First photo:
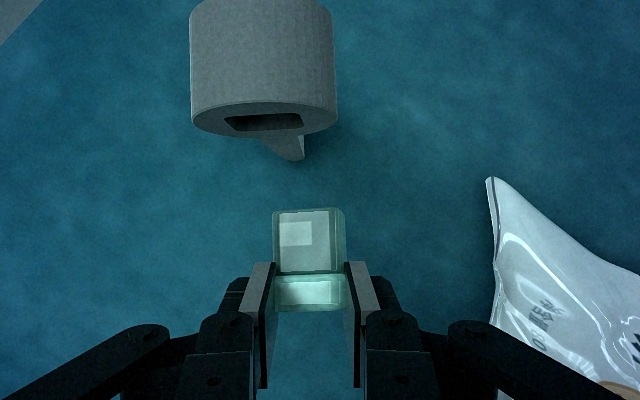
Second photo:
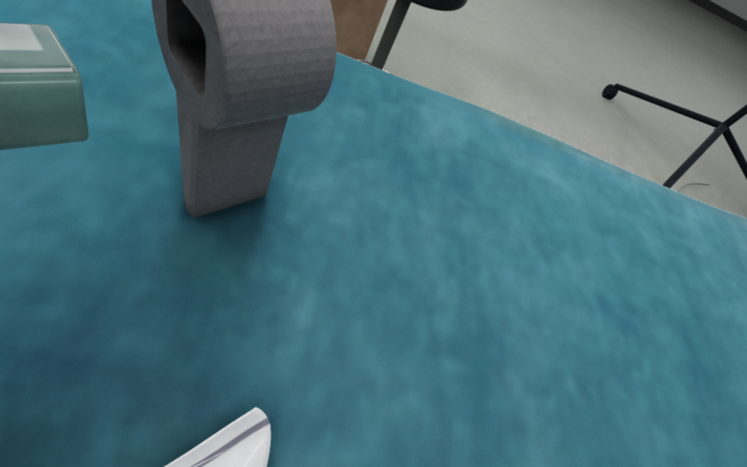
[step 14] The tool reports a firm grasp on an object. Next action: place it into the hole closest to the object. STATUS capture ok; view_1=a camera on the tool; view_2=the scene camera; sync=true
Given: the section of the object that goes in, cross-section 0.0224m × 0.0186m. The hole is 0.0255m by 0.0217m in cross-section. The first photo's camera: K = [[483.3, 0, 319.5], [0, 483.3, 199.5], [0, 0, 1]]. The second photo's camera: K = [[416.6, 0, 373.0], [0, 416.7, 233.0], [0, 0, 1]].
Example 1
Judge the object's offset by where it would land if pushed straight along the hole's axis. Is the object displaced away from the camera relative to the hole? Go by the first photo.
No
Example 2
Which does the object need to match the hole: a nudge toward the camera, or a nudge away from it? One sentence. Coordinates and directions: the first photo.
It needs a nudge away from the camera.
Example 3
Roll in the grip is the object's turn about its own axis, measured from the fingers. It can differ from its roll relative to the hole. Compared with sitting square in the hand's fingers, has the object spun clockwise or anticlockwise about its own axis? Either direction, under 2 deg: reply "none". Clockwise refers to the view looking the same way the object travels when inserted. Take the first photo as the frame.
Anticlockwise
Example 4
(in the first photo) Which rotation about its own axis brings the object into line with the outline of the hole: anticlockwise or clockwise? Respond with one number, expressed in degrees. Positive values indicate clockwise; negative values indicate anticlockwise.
5.2
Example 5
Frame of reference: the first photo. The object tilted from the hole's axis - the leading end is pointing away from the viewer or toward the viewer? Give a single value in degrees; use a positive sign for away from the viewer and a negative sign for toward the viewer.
5.6
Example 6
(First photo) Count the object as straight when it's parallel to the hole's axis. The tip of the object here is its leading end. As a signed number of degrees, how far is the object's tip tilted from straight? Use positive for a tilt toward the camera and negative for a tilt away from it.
-5.6°
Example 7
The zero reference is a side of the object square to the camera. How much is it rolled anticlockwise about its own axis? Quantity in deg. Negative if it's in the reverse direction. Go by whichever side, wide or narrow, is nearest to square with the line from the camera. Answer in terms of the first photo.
10.8
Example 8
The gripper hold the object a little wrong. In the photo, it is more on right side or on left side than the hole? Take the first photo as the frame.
Right side
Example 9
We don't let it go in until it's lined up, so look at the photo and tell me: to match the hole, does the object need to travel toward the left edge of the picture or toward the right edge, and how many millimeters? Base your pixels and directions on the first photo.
Toward the left edge, 13.7 mm
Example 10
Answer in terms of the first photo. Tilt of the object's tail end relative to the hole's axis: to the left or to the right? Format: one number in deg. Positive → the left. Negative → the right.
0.8
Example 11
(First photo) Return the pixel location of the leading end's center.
(309, 212)
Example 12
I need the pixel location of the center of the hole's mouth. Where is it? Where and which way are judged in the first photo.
(265, 122)
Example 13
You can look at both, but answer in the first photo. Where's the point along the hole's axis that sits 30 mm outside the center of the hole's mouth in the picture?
(268, 209)
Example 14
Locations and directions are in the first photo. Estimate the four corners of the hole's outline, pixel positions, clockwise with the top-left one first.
(220, 117), (298, 112), (305, 127), (237, 132)
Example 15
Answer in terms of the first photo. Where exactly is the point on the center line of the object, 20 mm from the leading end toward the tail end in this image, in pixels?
(311, 272)
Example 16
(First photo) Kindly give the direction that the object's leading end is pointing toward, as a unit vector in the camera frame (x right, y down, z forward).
[-0.04, -0.98, 0.19]
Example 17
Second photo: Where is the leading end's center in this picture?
(70, 84)
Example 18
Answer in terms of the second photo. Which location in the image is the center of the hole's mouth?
(185, 41)
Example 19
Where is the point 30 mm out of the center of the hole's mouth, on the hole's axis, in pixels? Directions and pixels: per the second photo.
(61, 49)
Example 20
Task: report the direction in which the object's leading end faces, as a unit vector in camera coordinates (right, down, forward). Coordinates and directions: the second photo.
[0.71, -0.27, 0.65]
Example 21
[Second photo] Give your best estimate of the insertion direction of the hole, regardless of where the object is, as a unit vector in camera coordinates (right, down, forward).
[0.75, -0.33, 0.57]
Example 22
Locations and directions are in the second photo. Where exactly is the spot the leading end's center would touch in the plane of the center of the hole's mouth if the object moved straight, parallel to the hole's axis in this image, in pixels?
(207, 69)
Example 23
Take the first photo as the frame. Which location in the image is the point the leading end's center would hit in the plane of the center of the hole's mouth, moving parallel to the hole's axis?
(305, 119)
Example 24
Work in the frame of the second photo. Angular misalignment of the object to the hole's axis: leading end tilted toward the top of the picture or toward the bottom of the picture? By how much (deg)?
Down, 4.6 deg
